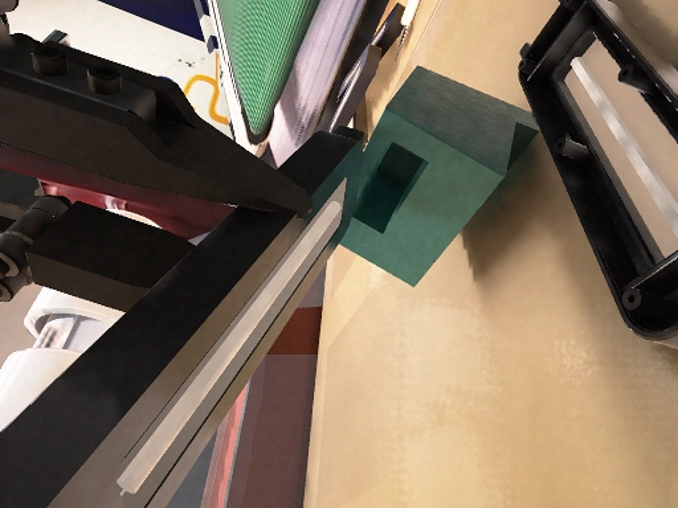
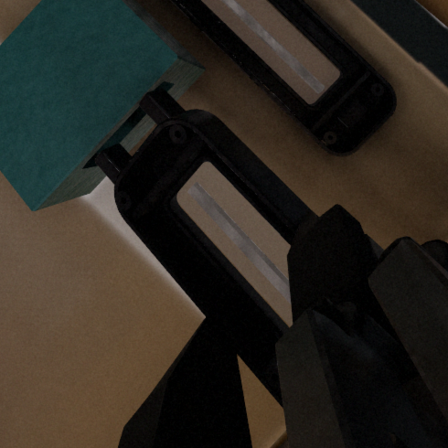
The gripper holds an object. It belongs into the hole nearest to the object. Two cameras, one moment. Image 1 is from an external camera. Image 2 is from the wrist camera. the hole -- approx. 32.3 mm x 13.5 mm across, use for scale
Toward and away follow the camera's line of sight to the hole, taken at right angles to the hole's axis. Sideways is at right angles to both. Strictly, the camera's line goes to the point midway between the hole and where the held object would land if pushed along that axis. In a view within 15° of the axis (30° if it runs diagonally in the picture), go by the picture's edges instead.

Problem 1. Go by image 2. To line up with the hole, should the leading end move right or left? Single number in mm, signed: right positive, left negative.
0.0

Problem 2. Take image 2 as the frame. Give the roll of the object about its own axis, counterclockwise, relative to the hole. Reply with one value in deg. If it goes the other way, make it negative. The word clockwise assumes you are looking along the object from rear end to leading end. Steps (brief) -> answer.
Across its leading end, its midline runs from (101, 157) to (155, 88)
Matched to the hole, that would run from (95, 159) to (160, 87)
So it's rolled about 17° counterclockwise
=> 17

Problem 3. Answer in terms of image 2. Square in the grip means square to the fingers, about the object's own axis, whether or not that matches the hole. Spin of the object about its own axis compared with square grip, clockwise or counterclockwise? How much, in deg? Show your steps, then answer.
Across its leading end, its midline runs from (101, 157) to (155, 88)
Square in the fingers, that would run from (96, 158) to (158, 87)
So it's rolled about 11° counterclockwise
=> 11 degrees counterclockwise

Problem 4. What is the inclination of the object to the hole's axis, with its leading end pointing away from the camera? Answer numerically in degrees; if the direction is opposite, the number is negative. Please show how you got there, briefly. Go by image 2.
Leading end at (127, 123)
50 mm back along its center line: (280, 289)
If it were straight, that would be at (279, 289)
The difference has a component of 0.8 px toward the camera
At about 0.64 px/mm, that's 0.8 / 0.64 = 1.2 mm
Its rear end leans asin(1.2 / 50) = 1° that way, so its leading end points away from the camera
=> 1

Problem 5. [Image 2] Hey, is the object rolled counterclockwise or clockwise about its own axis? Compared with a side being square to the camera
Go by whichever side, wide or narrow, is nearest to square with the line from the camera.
Counterclockwise

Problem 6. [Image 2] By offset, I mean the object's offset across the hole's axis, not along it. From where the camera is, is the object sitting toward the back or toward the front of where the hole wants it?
front

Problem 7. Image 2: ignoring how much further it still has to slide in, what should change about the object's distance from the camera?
make it farther
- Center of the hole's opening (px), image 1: (385, 190)
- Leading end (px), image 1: (347, 163)
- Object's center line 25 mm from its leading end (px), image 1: (314, 204)
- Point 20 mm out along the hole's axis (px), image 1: (366, 225)
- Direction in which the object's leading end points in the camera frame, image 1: [0.37, -0.58, 0.73]
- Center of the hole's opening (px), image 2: (129, 125)
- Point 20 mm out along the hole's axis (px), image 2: (179, 180)
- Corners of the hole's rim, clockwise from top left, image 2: (162, 80), (174, 83), (98, 165), (80, 169)
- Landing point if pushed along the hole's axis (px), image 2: (120, 116)
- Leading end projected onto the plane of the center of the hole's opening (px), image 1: (350, 159)

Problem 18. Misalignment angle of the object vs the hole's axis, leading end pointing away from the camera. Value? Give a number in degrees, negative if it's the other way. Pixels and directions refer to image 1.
0
